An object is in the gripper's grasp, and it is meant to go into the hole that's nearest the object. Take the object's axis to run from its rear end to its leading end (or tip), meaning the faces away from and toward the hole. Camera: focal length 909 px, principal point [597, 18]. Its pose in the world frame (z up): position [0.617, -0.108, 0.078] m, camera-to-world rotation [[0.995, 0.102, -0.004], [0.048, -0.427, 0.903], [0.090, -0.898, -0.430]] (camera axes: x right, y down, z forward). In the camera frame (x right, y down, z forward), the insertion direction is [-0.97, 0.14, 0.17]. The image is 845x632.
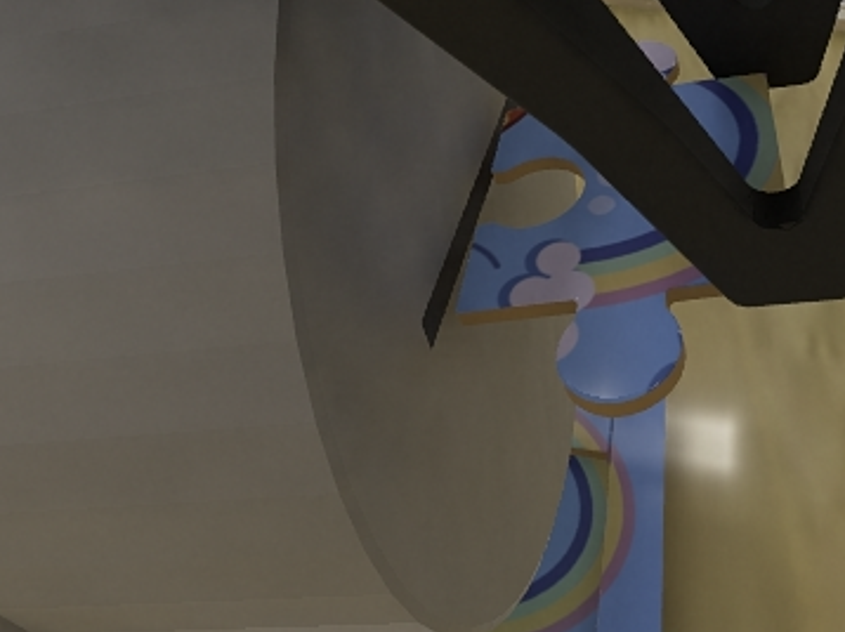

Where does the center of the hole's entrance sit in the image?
[490, 163]

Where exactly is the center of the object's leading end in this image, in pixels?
[486, 203]

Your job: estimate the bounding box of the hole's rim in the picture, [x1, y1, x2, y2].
[421, 46, 532, 350]

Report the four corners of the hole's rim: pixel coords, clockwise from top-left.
[526, 46], [532, 66], [431, 350], [421, 321]

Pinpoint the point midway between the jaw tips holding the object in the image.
[780, 175]

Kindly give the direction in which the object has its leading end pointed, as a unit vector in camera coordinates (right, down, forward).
[-0.97, 0.17, 0.17]

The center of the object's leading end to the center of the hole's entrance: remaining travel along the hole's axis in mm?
2.2 mm

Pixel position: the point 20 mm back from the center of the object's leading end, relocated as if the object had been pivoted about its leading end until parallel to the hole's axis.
[622, 188]

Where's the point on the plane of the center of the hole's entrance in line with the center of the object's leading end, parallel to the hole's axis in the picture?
[471, 205]

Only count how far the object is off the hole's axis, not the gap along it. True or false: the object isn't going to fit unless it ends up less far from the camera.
False

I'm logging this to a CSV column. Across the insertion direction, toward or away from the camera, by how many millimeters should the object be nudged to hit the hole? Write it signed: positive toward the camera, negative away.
-10.6

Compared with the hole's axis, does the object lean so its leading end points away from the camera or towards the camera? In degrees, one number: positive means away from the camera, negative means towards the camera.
0

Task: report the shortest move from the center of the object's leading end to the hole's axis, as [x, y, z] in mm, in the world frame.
[0.9, 12.1, -0.9]

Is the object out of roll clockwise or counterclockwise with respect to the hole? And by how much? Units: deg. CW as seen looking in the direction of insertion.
6 degrees counterclockwise

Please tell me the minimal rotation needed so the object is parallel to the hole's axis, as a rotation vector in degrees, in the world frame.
[0, 1, -1]

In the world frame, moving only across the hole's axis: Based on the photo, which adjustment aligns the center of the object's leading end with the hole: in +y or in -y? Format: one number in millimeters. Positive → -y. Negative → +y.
-12.1

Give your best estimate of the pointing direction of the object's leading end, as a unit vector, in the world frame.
[-0.95, 0.04, -0.31]
